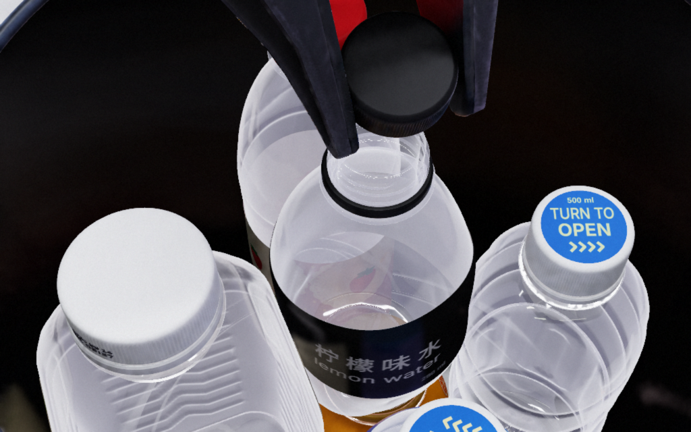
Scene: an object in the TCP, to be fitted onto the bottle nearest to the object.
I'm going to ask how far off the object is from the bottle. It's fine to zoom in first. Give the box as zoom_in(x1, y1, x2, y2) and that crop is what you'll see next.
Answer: zoom_in(280, 0, 540, 260)
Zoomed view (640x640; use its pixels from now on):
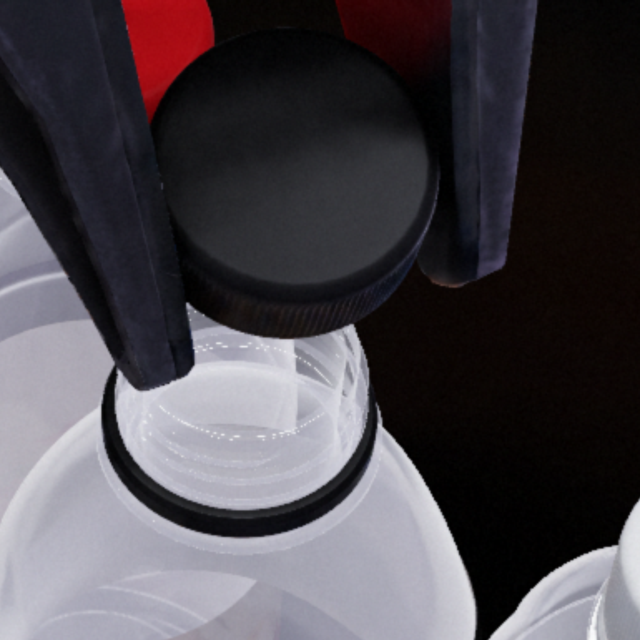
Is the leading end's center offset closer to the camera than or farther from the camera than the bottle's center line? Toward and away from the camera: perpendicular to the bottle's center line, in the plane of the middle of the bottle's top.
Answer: Farther
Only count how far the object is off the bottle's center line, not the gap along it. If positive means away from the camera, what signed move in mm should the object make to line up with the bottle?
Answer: -9 mm
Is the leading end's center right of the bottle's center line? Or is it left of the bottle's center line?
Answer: Right
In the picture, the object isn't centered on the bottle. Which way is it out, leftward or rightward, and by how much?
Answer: Rightward, 3 mm
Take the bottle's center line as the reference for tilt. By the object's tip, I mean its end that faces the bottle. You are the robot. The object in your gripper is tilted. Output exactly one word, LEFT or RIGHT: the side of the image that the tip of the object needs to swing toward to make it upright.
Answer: RIGHT
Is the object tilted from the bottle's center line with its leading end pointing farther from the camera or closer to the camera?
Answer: Farther
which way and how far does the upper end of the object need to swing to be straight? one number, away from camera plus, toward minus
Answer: +19°
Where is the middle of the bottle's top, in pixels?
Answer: (244, 347)
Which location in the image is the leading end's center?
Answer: (281, 202)
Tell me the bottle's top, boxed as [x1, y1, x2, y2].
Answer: [129, 258, 359, 441]
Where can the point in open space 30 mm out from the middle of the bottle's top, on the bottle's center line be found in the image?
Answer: (258, 155)
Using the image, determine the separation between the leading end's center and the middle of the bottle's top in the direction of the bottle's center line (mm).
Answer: 13 mm
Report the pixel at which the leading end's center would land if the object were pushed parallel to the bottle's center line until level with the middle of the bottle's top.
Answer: (274, 284)
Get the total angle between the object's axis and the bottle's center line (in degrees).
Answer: 20°
